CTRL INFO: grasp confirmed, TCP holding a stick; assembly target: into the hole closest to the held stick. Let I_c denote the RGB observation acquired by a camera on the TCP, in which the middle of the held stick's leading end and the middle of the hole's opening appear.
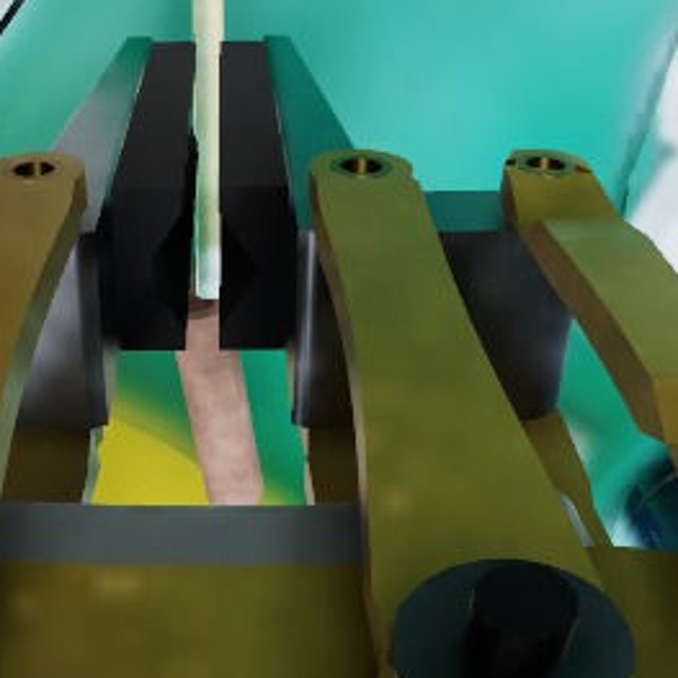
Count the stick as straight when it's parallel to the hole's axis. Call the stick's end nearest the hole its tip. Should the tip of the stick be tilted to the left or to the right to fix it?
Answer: The tip should be tilted to the right.

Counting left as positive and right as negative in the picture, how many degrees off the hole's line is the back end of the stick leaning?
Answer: -9°

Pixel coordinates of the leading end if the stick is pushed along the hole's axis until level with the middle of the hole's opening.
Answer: [214, 306]

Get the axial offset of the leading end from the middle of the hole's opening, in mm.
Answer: 3 mm

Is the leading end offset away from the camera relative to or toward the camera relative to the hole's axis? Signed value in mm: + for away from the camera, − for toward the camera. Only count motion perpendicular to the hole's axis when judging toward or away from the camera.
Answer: -2

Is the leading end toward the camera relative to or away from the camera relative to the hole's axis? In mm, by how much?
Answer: toward, 2 mm

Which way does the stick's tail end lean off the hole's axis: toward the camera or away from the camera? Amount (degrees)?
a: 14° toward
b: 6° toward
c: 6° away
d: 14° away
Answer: c

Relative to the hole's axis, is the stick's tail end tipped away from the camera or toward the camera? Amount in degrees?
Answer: away, 6°

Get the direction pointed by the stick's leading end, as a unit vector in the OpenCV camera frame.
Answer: [0.02, 0.98, 0.21]

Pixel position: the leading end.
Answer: [211, 294]

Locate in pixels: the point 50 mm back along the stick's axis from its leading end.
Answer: [207, 16]

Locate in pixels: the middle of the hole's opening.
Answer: [197, 304]

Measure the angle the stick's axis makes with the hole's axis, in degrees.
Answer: 11°
